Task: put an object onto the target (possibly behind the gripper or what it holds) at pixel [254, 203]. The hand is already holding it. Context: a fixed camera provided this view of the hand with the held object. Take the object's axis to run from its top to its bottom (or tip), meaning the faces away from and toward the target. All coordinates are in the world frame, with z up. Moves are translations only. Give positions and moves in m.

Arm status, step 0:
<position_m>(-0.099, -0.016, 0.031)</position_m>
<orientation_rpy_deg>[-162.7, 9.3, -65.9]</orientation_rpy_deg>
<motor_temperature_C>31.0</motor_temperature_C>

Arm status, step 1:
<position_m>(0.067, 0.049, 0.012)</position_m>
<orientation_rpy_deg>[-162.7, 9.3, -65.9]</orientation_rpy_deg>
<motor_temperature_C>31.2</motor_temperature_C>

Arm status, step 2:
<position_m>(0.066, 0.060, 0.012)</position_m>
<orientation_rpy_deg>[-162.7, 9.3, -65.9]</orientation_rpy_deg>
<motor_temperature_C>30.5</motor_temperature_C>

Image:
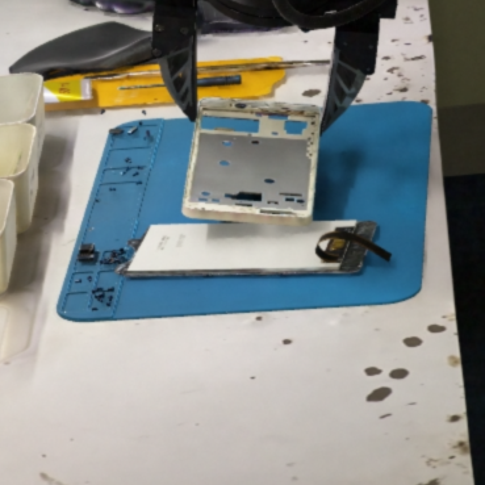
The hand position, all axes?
(0.066, 0.060, 0.012)

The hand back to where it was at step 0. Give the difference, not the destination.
(-0.165, -0.076, 0.019)
